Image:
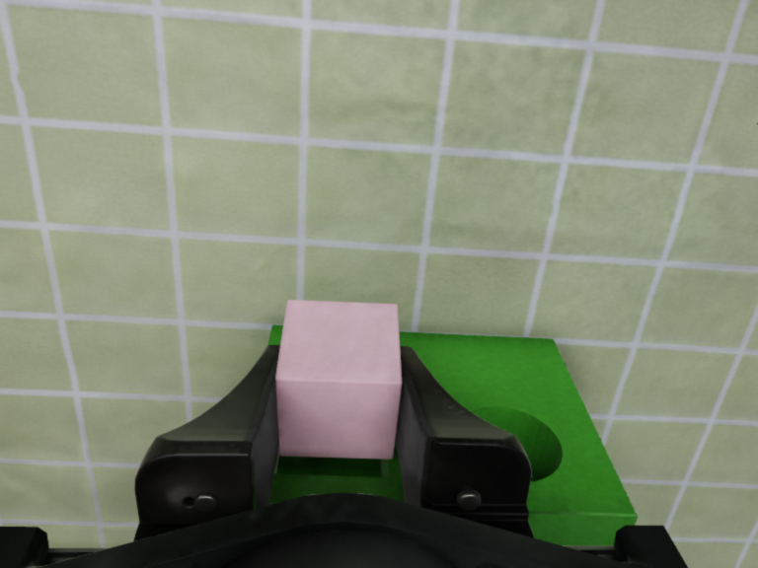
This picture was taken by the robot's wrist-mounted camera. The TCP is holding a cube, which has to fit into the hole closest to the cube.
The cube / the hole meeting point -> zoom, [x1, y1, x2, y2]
[220, 280, 500, 560]
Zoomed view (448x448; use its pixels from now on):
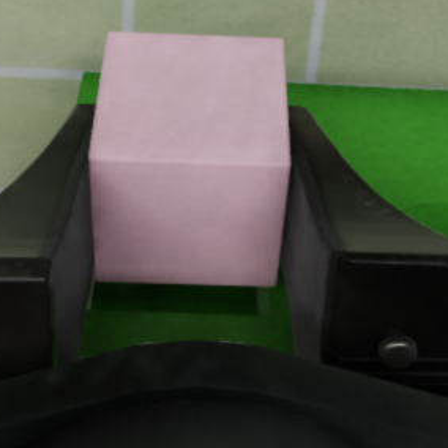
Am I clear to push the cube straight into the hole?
No. Swing the cube's back end 9° away from the camera, pivoting on its leading end. Shift the cube 1.7 mm left and 4.0 mm towards the camera. Then guide it straight in.
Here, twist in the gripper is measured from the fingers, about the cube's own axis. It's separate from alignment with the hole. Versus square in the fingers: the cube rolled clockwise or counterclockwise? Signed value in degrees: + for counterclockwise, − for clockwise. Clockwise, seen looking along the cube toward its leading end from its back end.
-1
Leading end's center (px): (188, 216)
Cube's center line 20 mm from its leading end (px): (191, 147)
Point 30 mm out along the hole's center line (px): (185, 127)
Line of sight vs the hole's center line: 48°
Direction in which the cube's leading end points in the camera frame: [-0.06, 0.79, 0.61]
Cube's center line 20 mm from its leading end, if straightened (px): (193, 137)
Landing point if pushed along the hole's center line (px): (187, 234)
